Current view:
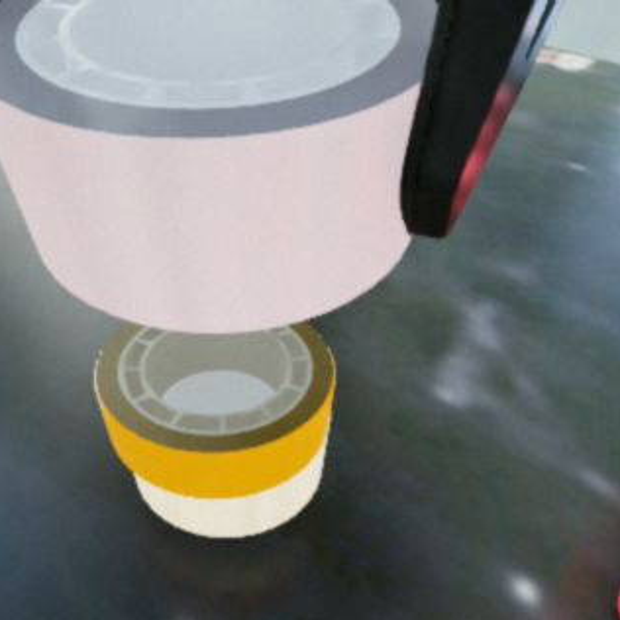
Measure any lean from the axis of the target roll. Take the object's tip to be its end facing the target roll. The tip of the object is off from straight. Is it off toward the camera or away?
away
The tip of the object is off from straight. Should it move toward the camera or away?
toward
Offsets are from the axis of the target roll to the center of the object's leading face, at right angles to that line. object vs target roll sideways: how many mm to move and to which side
3 mm, left
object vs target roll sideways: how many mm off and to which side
3 mm, right
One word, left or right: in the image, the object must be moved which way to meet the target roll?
left
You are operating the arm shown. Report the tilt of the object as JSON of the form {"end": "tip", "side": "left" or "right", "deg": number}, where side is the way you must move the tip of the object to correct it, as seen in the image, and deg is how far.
{"end": "tip", "side": "left", "deg": 3}
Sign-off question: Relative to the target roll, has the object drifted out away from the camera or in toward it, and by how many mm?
In toward the camera, 10 mm
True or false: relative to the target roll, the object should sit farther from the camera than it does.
True
